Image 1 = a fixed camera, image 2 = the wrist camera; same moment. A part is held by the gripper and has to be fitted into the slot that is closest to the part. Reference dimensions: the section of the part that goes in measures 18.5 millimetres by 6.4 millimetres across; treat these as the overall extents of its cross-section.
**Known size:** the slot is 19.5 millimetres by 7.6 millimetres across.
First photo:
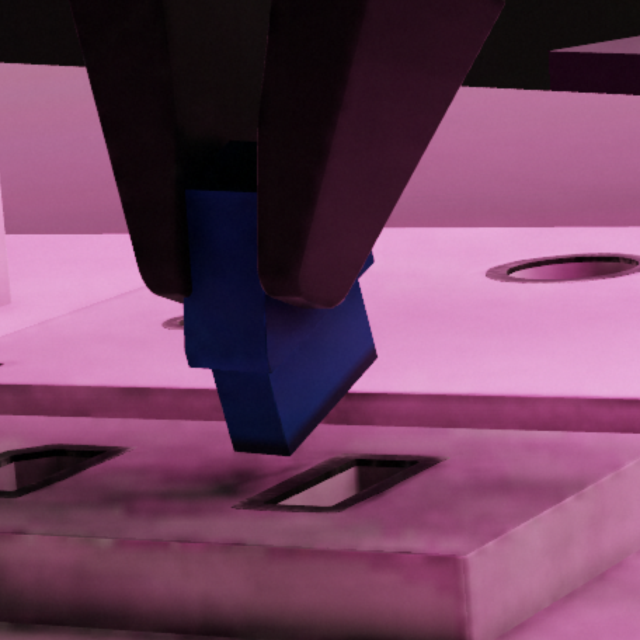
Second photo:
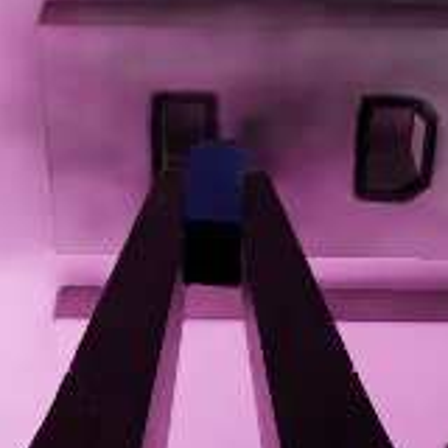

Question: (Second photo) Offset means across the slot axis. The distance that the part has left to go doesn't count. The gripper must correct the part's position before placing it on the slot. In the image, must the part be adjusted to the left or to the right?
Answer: To the left
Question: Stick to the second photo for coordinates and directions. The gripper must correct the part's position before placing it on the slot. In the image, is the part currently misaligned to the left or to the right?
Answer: To the right
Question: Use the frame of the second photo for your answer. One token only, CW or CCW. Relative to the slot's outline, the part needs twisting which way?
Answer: CCW
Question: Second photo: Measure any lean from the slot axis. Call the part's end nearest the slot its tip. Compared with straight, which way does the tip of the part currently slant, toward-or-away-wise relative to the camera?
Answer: Away from the camera
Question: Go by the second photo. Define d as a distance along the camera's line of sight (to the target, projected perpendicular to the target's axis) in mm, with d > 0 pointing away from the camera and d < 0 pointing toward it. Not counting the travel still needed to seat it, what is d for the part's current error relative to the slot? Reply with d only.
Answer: 4
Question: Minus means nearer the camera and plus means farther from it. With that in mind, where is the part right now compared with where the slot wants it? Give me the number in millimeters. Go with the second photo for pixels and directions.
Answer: +4 mm
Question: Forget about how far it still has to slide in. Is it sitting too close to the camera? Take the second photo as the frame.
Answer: No
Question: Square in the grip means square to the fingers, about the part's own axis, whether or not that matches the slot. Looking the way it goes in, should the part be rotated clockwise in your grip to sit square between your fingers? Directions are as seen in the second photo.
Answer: No
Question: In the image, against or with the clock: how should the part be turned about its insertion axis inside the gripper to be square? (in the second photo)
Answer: against the clock
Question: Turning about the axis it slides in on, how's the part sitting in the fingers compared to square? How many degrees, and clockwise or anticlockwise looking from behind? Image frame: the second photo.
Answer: 5 degrees clockwise
